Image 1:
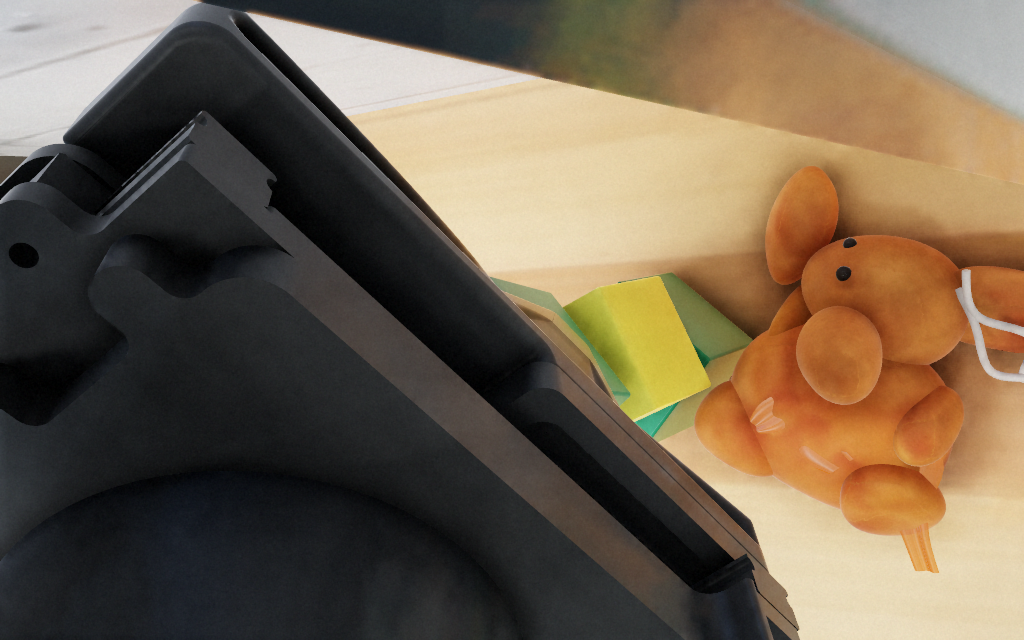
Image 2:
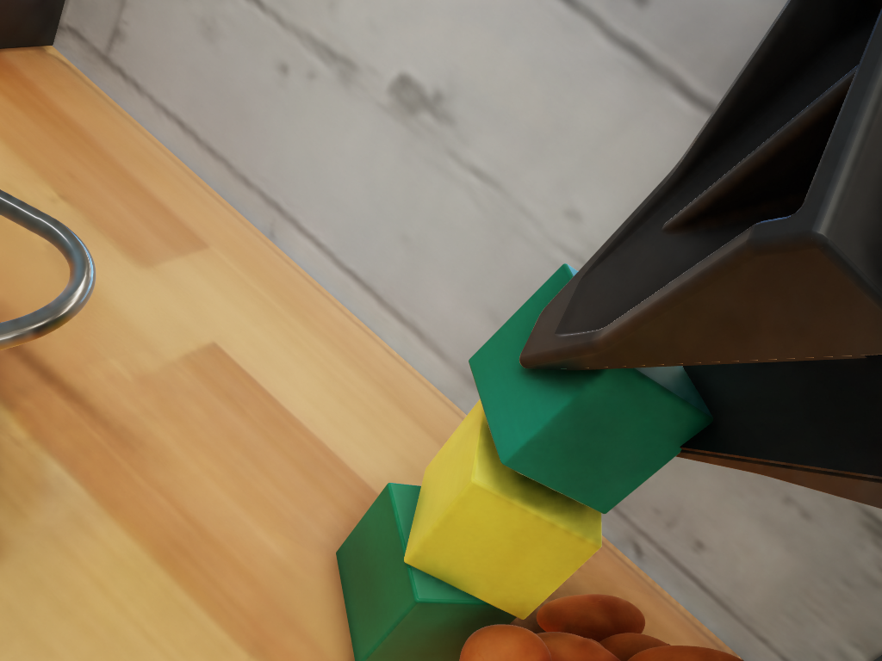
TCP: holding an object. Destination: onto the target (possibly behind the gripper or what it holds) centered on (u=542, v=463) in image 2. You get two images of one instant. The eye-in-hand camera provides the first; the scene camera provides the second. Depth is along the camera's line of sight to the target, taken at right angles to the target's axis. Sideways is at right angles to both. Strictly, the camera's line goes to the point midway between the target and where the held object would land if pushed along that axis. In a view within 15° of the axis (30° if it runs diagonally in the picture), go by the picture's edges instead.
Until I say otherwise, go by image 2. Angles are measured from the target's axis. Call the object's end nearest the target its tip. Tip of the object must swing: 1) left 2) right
2
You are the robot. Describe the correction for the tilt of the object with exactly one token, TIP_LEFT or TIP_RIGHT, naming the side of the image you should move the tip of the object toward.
TIP_RIGHT
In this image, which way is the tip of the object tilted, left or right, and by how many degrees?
Left, 6 degrees
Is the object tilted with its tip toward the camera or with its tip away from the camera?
It's tilted 12° with its tip toward the camera.
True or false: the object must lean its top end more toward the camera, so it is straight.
True
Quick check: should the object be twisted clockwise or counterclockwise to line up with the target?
clockwise
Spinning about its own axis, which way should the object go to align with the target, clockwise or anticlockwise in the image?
It should go clockwise.
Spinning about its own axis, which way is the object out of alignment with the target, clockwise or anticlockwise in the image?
It's out anticlockwise.
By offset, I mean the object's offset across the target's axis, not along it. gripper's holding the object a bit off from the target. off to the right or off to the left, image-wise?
to the left
